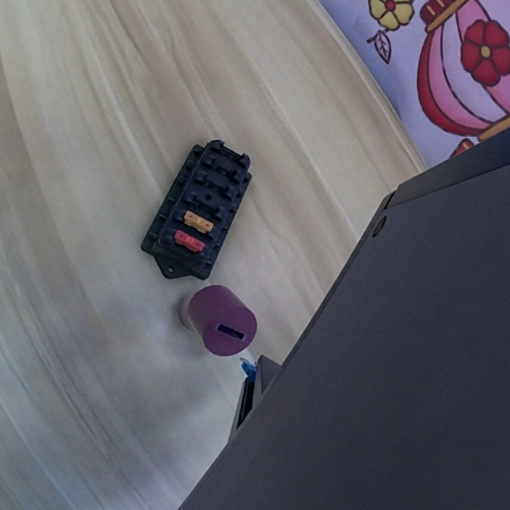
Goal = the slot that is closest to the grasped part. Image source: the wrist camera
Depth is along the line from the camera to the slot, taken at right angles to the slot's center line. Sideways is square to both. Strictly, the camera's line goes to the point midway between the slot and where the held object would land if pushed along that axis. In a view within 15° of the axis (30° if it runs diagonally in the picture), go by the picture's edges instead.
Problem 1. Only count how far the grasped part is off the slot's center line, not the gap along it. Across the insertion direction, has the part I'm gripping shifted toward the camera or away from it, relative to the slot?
It has shifted toward the camera.

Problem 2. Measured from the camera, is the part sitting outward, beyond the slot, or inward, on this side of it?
Inward

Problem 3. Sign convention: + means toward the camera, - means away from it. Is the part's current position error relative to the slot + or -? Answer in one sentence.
The error is +.

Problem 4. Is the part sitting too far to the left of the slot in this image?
Yes
